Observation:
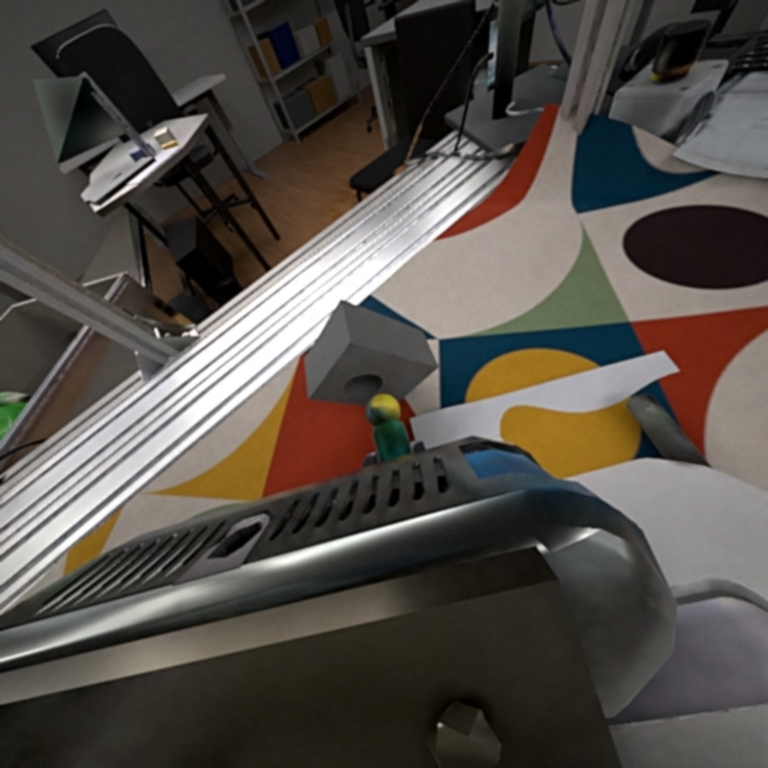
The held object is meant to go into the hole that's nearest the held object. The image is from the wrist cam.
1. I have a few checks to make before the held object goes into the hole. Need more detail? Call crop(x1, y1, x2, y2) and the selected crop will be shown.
crop(310, 350, 440, 480)
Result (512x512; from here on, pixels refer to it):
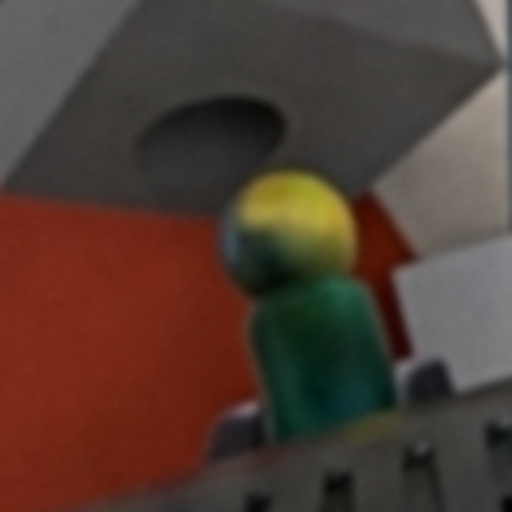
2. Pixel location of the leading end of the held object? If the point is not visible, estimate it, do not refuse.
(267, 178)
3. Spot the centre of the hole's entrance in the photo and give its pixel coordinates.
(210, 142)
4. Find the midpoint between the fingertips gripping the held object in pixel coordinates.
(345, 425)
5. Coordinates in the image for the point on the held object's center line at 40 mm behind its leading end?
(328, 383)
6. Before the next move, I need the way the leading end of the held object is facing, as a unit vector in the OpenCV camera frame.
[-0.28, -0.91, 0.31]
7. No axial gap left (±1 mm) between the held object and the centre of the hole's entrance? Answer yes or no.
no
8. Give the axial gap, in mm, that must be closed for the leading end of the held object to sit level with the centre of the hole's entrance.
11.3 mm
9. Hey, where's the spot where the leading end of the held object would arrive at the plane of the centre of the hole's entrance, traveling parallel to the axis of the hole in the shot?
(254, 131)
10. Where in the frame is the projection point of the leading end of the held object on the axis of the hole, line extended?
(222, 190)
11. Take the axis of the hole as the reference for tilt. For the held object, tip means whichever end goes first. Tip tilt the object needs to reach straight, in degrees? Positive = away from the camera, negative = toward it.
+14°
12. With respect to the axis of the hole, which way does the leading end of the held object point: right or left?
left
